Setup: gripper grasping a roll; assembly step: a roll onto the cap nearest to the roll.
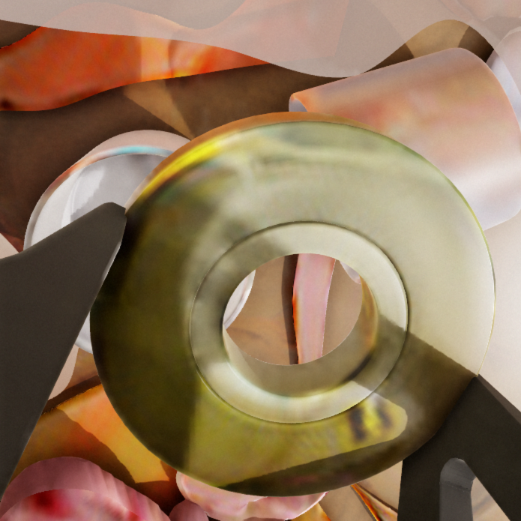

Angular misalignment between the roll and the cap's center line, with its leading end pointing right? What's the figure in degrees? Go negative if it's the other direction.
1
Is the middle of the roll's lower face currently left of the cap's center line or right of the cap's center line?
right
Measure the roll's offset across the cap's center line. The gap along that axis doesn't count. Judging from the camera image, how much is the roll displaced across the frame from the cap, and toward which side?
24.2 mm toward the right
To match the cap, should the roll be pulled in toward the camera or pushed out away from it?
Pushed out
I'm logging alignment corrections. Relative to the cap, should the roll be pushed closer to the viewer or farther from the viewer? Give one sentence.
It should be pushed farther from the viewer.
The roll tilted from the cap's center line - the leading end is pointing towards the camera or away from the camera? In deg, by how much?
towards, 2°
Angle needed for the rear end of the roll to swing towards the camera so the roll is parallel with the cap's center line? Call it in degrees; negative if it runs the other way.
2
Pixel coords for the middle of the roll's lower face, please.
[291, 299]
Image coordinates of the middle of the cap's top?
[143, 261]
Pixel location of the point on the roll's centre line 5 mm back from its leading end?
[296, 313]
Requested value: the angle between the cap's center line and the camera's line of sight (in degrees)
19°
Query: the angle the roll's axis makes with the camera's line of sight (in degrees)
25°
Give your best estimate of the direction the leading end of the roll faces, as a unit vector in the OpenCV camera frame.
[-0.14, -0.31, 0.94]
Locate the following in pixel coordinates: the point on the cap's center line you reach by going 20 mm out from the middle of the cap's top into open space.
[136, 300]
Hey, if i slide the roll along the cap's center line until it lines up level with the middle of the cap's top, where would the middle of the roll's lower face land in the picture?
[268, 243]
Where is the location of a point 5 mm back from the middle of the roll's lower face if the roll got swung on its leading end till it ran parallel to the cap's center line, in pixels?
[296, 312]
